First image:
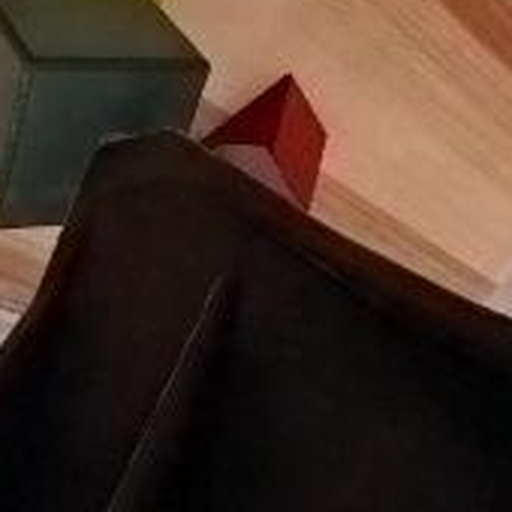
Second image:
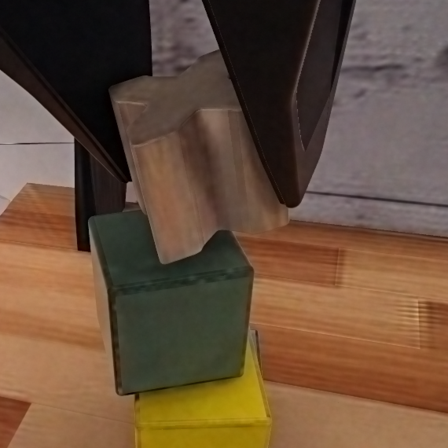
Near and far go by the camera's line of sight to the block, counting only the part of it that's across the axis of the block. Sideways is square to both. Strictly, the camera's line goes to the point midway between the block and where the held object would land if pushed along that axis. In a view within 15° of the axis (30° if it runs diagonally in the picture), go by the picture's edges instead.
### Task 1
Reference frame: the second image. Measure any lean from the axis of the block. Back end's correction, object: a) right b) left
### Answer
a

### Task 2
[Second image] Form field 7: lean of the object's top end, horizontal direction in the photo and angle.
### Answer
Left, 11.0°

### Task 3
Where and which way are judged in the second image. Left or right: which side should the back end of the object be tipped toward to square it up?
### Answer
Right

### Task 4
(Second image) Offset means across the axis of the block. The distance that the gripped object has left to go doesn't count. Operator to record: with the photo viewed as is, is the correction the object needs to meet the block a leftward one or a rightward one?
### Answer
Leftward

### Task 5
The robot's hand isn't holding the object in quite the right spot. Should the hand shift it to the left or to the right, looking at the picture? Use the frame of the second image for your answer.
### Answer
It should shift it to the left.

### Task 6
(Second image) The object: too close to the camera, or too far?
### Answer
Too close

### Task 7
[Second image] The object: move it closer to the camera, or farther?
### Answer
Farther

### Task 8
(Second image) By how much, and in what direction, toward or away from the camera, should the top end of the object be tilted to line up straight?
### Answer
5.2° away from the camera

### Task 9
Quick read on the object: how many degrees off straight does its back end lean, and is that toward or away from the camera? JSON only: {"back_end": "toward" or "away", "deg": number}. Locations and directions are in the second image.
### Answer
{"back_end": "toward", "deg": 5.2}

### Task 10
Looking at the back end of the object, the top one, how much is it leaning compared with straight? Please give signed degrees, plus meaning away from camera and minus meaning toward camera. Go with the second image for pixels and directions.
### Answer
-5.2°
